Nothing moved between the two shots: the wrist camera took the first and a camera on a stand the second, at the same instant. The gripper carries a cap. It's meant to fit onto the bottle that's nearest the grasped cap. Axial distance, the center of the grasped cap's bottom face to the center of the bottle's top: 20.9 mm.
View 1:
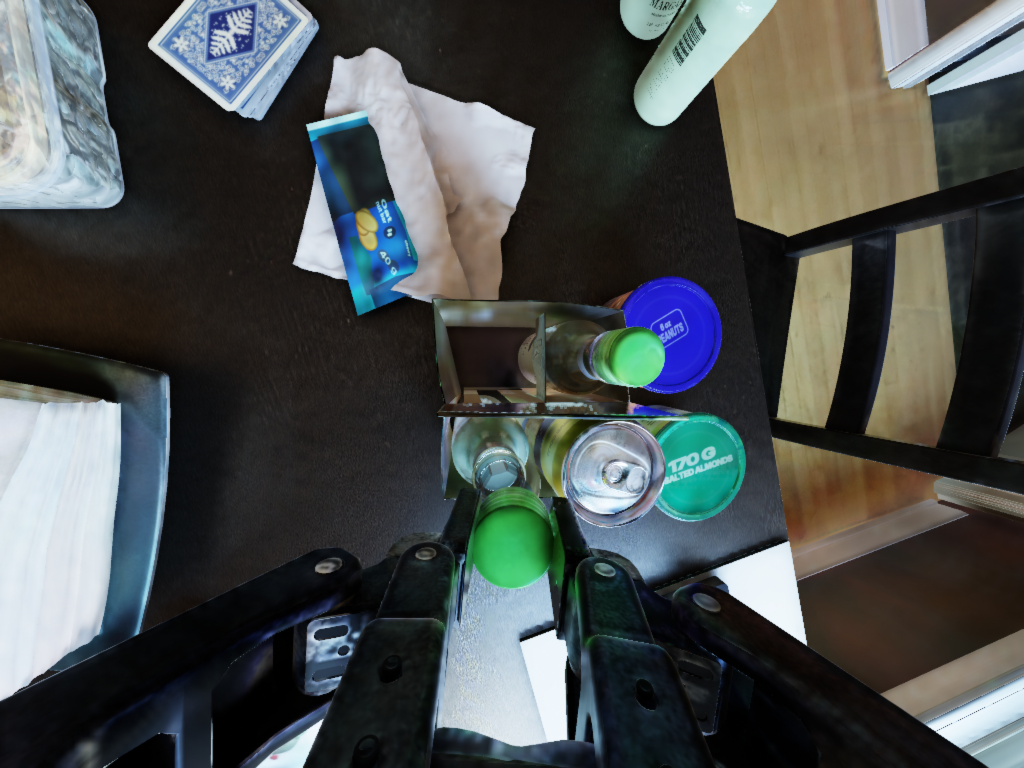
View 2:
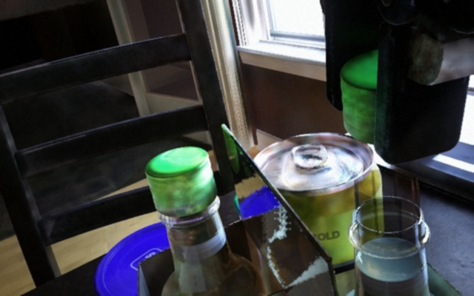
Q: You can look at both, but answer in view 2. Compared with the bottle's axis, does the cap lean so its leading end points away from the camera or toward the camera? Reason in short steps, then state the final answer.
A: Leading end at (388, 121)
10 mm back along its center line: (387, 91)
If it were straight, that would be at (386, 89)
The difference has a component of 2.0 px toward the camera
At about 1.22 px/mm, that's 2.0 / 1.22 = 1.6 mm
Its back end leans asin(1.6 / 10) = 9° that way, so its leading end points away from the camera
So: Away

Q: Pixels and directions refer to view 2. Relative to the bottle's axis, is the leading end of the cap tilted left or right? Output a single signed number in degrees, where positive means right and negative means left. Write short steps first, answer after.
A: Leading end at (388, 121)
10 mm back along its center line: (387, 91)
If it were straight, that would be at (386, 89)
The difference has a component of 0.7 px right
At about 3.69 px/mm, that's 0.7 / 3.69 = 0.2 mm
Its back end leans asin(0.2 / 10) = 1° that way, so its leading end points left
So: -1

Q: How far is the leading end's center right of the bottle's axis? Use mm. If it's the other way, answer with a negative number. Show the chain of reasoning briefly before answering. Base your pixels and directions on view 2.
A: Leading end at (388, 121), bottle at (385, 184)
Gap along the axis ≈ 20.9 mm
Pushed straight on, it lands at (391, 181)
Its miss has a component of 5.9 px right
Scale that way ≈ 3.35 px/mm
Offset = 5.9 / 3.35 = 1.8 mm
So: 1.8

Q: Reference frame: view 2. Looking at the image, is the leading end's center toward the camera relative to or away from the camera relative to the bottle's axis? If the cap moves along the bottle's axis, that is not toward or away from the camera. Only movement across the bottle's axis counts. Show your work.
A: View 2: leading end at (388, 121), bottle at (385, 184)
View 1: leading end at (512, 522), bottle at (504, 492)
Let g be the gap along the axis, d the offset away from view 2's camera, and s the offset to the right in view 2
s ≈ 1.7 mm
In view 2 it looks 18.6 mm out along the axis: 0.85 g + 0.52 d = 18.6
In view 1 it looks -0.4 mm across the axis (right is positive): 0.64 d - 0.77 s = -0.4
Solving: g = 21.0 mm, d = 1.4 mm
So: Away
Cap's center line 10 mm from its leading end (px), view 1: (512, 535)
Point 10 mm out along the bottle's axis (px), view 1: (507, 503)
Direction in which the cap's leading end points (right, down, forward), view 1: [0.00, 0.00, 1.00]
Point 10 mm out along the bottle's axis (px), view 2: (384, 156)
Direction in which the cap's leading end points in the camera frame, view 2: [0.20, 0.80, 0.56]
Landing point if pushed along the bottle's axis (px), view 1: (505, 497)
